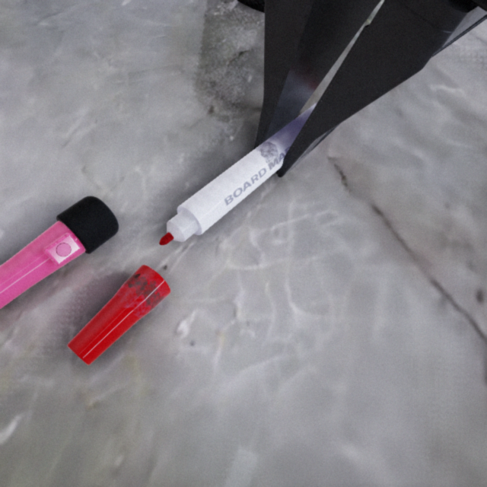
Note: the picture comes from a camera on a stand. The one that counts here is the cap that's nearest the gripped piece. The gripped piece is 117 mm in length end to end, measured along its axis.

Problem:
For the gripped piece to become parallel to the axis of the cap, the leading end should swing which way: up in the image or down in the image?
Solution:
down

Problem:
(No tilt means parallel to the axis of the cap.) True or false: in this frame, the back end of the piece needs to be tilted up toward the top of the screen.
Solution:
True

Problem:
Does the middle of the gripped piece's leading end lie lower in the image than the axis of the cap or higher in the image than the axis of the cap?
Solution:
higher

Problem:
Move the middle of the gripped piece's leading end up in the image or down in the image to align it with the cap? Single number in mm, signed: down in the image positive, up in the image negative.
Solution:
8

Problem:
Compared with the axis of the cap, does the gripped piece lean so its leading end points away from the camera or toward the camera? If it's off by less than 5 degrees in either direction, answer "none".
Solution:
none
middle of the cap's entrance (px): [156, 279]
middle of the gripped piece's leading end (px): [159, 244]
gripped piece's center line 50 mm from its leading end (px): [247, 174]
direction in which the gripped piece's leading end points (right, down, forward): [-0.65, 0.60, -0.46]
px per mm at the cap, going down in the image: 2.8
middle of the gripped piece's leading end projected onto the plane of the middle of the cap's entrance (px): [139, 263]
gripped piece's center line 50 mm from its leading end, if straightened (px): [241, 170]
